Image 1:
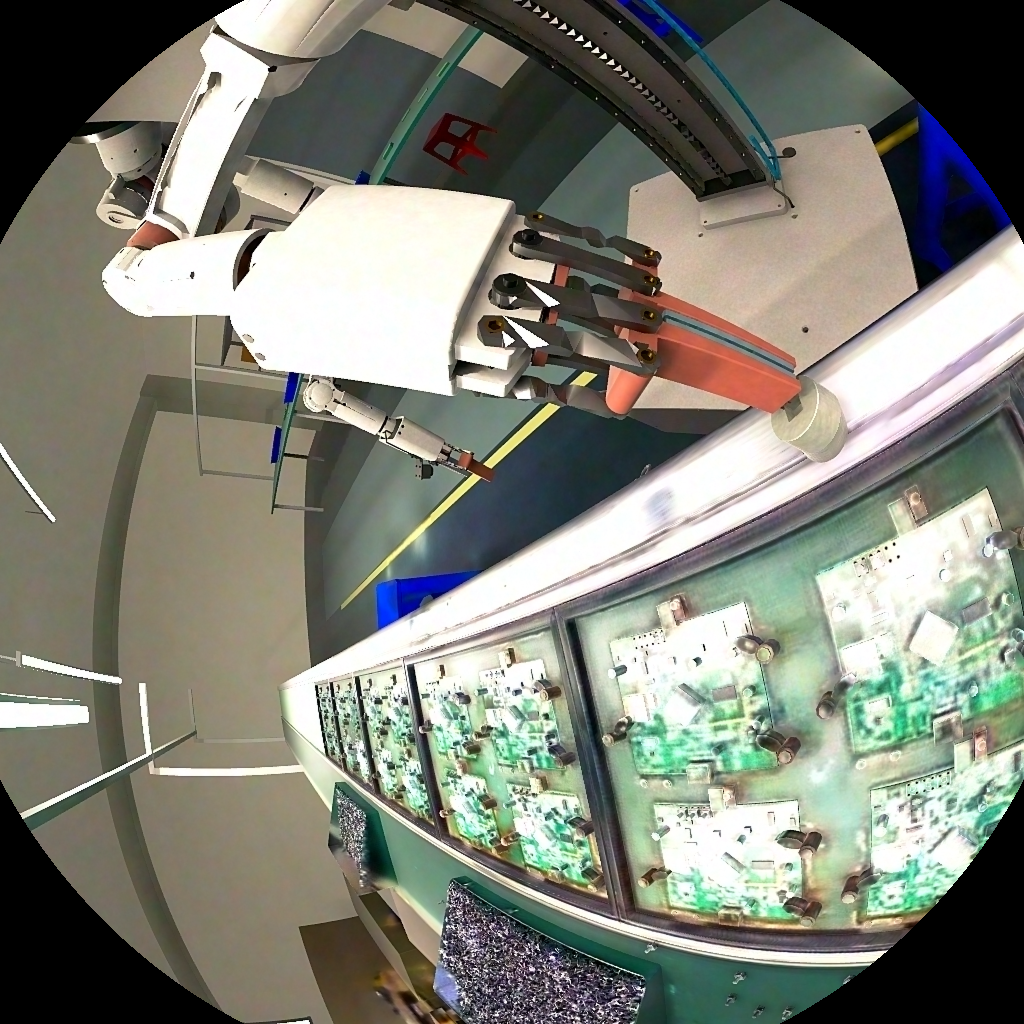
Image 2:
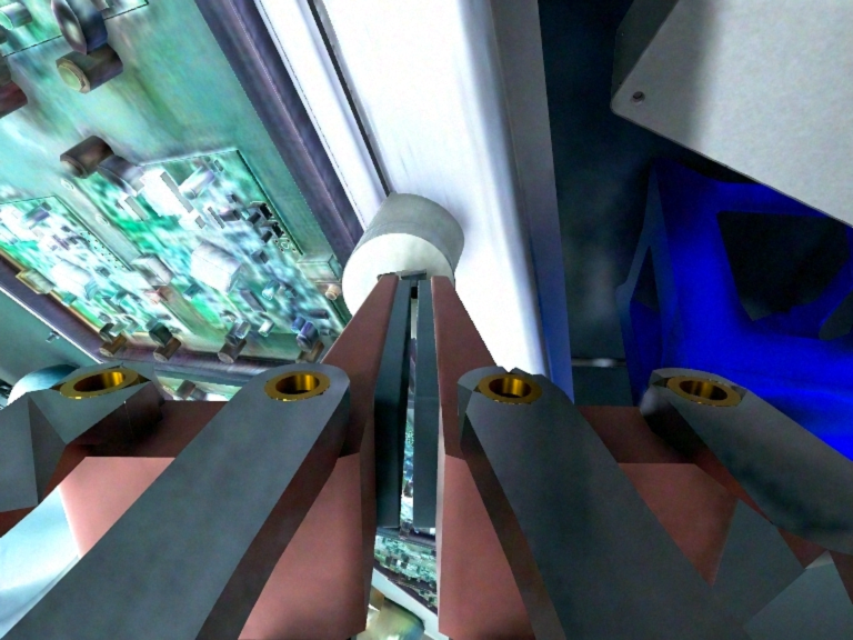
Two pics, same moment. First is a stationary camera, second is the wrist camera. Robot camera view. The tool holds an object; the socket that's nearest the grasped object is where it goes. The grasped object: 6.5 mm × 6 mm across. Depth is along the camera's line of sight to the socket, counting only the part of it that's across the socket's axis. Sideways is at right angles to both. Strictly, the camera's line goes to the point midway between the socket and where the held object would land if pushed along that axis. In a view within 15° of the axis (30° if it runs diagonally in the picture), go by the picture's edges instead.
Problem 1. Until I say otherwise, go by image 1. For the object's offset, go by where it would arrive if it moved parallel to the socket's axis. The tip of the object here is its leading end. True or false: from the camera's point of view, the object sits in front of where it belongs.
False
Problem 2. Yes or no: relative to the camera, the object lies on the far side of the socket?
Yes
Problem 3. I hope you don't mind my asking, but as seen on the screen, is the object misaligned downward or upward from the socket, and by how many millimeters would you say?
Upward, 0.8 mm
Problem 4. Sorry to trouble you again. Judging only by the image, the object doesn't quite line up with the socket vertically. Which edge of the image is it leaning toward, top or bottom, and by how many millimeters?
Top, 0.8 mm
